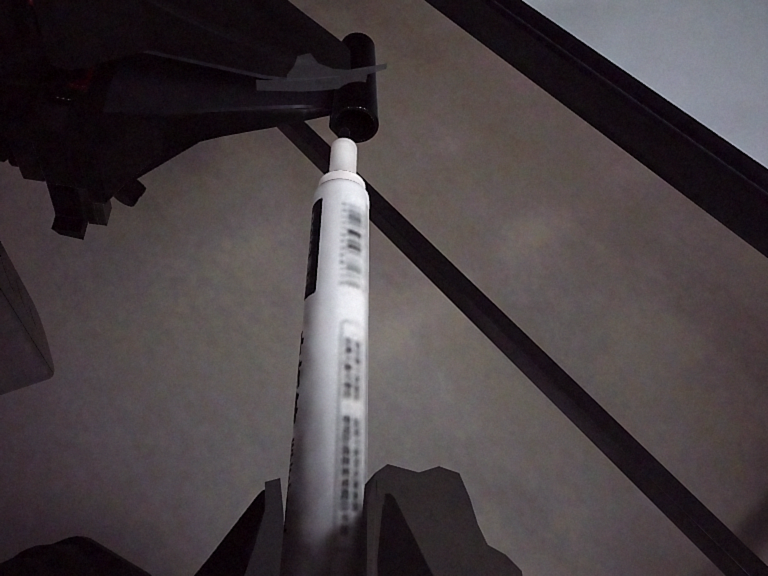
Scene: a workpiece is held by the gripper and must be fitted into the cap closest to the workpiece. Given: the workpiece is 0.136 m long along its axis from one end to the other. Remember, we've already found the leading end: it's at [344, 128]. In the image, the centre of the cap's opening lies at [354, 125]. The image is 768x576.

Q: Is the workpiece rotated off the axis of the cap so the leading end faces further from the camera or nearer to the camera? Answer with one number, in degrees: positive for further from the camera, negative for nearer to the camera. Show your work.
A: If it were straight, the workpiece would be seen about 43° from end-on
It's seen about 42° from end-on
Its back end leans 43 - 42 = 1° nearer to the camera, so its leading end points further from the camera
Answer: 1
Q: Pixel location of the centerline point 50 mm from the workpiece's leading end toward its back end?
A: [338, 269]
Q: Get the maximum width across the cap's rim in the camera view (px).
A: 39 px
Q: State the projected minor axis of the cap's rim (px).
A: 30 px
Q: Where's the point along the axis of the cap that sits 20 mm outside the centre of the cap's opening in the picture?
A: [352, 176]
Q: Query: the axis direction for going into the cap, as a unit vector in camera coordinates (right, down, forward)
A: [0.00, -0.87, 0.50]
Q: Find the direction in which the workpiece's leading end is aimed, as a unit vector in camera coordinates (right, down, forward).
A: [-0.01, -0.85, 0.52]
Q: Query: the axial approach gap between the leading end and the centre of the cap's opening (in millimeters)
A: 1.6 mm
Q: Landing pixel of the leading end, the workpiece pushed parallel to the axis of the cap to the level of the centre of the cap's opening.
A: [344, 124]
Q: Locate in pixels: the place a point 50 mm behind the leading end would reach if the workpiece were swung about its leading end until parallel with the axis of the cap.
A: [338, 272]
